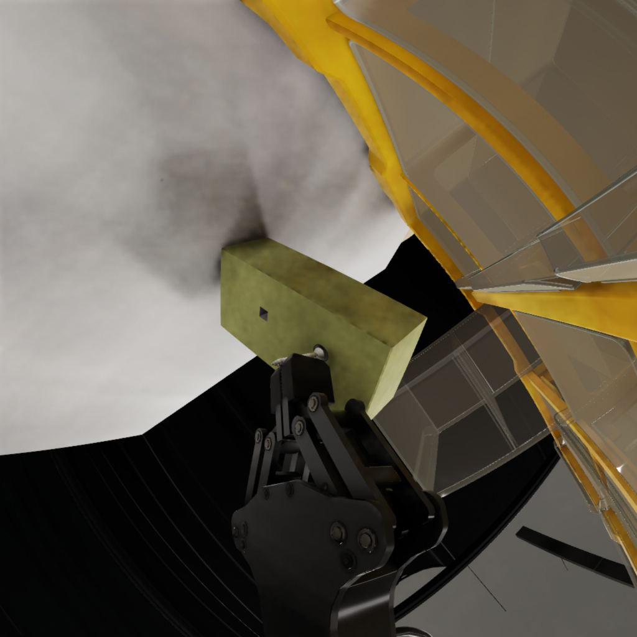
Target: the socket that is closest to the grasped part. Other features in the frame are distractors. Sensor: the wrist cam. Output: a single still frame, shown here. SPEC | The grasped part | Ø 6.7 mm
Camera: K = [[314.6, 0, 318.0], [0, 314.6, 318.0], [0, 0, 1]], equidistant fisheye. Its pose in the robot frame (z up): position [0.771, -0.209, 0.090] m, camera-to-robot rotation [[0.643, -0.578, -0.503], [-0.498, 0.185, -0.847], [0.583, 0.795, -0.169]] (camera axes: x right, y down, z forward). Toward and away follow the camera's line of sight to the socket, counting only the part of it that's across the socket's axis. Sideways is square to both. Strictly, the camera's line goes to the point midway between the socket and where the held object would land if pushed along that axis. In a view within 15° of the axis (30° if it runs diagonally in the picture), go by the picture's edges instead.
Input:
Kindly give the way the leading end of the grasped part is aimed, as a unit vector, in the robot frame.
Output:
[0.15, -0.95, 0.26]

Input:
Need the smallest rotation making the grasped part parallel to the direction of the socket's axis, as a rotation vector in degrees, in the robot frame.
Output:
[14, 4, 5]

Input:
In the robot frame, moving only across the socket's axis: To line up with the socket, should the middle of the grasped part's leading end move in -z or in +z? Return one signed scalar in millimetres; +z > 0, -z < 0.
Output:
-0.7

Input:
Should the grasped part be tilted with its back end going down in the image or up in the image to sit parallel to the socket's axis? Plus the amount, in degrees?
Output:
down, 15 degrees

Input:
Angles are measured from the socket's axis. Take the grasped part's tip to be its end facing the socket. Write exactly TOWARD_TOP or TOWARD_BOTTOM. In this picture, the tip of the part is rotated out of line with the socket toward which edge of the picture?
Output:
TOWARD_BOTTOM

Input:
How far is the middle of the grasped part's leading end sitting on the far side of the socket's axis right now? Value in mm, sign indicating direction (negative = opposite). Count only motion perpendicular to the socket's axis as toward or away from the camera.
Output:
-2.3

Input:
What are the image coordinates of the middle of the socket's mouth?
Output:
[320, 353]

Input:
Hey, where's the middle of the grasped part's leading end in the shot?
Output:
[319, 355]

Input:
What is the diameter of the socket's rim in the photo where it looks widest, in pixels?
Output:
18 px

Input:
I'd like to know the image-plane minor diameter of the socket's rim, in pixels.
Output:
12 px

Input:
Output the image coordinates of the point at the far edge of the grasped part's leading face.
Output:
[315, 357]

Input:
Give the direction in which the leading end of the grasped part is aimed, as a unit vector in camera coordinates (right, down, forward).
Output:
[0.72, -0.06, 0.69]

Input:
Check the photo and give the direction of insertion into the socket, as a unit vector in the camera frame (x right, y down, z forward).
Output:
[0.64, -0.32, 0.69]

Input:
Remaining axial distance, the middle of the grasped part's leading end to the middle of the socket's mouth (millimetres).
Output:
3.1 mm

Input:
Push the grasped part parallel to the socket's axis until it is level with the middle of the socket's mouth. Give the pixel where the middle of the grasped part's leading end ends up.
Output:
[324, 352]

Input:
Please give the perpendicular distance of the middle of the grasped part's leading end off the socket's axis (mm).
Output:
2.4 mm
